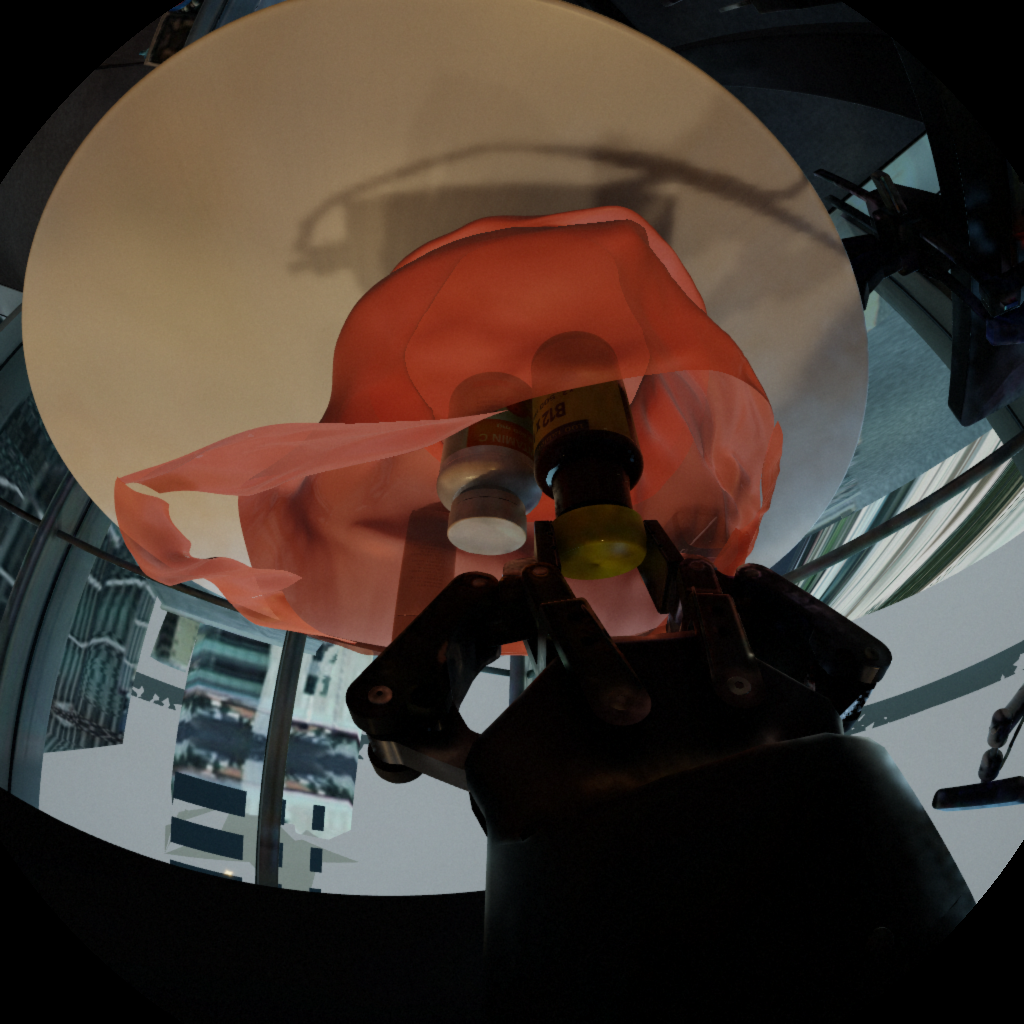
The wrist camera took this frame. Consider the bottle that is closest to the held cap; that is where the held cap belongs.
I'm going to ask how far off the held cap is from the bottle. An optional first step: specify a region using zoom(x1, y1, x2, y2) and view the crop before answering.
zoom(520, 440, 680, 600)
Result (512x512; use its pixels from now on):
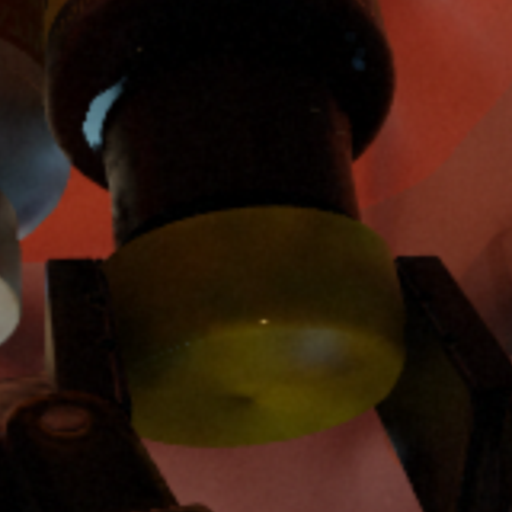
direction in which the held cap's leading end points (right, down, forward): [-0.02, -0.86, 0.51]
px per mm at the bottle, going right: 7.7
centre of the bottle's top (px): (240, 261)
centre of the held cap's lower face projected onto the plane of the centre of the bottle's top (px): (237, 261)
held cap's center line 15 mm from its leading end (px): (254, 396)
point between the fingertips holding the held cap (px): (238, 324)
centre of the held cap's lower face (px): (240, 288)
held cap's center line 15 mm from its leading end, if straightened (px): (250, 394)
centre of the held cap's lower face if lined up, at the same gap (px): (243, 288)
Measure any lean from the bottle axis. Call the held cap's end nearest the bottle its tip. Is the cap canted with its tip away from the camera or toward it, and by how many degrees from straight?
Tip toward the camera, 3°
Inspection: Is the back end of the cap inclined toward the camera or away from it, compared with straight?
The back end is inclined 3° away from the camera.
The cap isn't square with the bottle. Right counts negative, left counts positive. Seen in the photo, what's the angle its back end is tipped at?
-2°
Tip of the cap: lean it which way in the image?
Right
